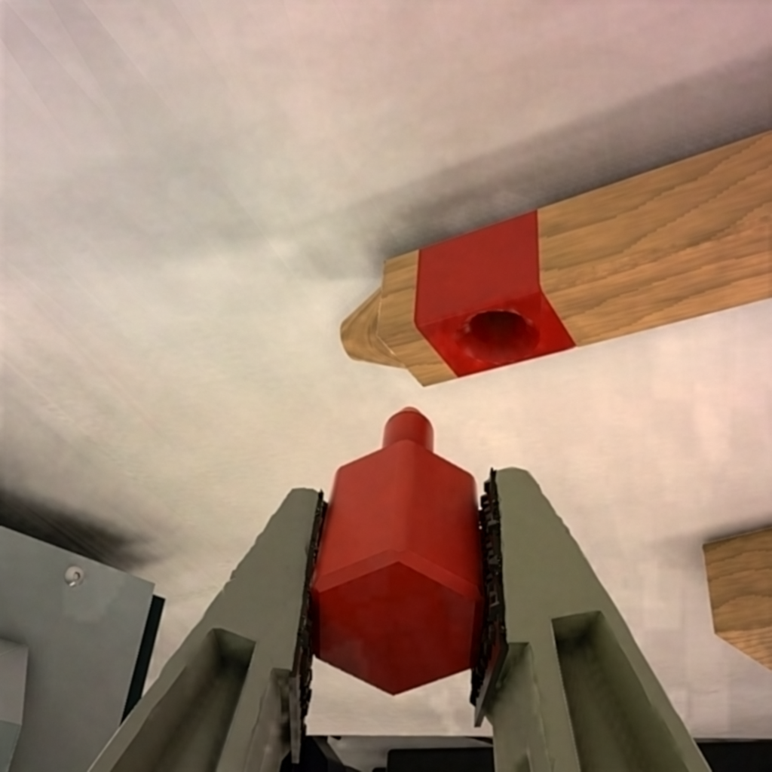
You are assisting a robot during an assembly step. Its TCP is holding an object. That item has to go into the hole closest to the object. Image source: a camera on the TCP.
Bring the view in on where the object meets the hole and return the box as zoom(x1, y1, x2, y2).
zoom(230, 180, 620, 570)
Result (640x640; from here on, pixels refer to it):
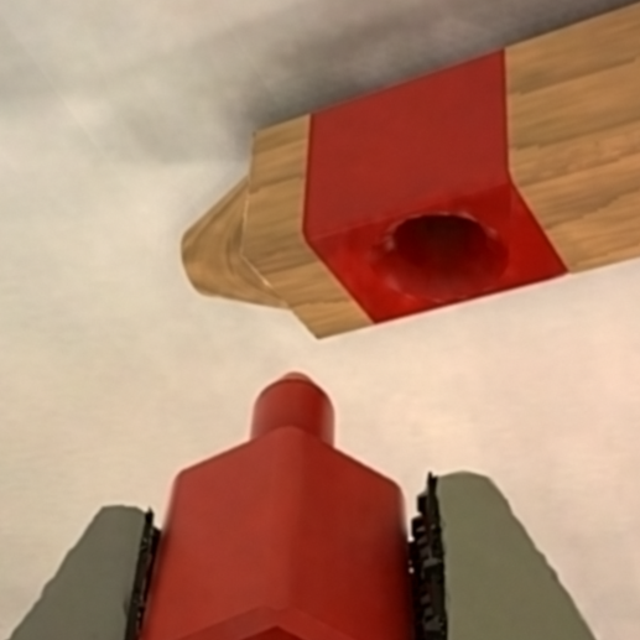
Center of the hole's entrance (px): (439, 258)
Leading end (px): (295, 386)
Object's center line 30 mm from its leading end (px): (281, 597)
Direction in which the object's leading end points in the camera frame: [0.06, -0.45, 0.89]
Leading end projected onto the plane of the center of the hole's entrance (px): (304, 262)
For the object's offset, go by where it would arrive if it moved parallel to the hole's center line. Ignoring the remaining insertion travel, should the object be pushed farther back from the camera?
No.
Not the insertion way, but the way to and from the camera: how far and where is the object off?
1.2 mm too far from the camera
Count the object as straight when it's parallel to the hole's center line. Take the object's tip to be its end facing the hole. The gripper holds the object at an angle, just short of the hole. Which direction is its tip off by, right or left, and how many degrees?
Left, 2 degrees
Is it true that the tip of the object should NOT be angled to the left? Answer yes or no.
yes
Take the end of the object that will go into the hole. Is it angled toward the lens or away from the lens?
Away from the lens
